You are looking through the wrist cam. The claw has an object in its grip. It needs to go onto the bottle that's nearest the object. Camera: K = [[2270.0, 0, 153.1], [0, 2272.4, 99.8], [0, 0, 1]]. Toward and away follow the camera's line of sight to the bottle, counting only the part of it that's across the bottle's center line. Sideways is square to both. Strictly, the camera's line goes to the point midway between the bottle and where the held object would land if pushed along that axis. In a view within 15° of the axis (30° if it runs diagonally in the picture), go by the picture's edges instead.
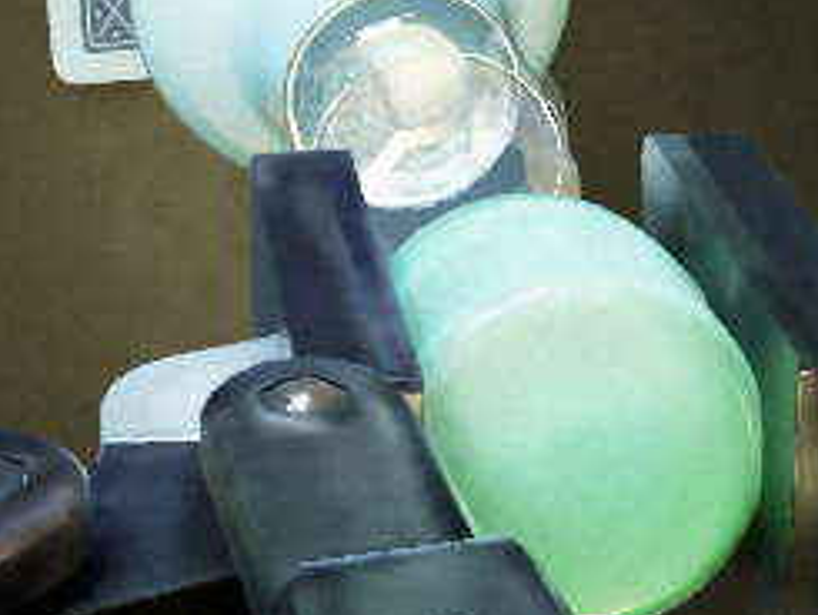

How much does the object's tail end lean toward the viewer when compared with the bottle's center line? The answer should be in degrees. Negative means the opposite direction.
9
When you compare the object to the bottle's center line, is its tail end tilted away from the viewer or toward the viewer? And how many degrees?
toward, 9 degrees
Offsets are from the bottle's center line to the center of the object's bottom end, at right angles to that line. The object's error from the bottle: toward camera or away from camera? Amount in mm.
Away from camera, 1.9 mm.
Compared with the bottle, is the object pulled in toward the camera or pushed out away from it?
Pushed out
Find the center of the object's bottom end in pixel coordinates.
x=523, y=364
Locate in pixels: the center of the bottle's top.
x=463, y=234
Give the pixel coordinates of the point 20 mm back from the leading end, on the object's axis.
x=580, y=460
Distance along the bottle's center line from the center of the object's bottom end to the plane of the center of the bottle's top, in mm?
19.5 mm
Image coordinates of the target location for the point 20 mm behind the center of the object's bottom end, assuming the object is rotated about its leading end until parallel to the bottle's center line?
x=587, y=508
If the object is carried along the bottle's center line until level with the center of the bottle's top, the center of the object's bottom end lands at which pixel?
x=473, y=253
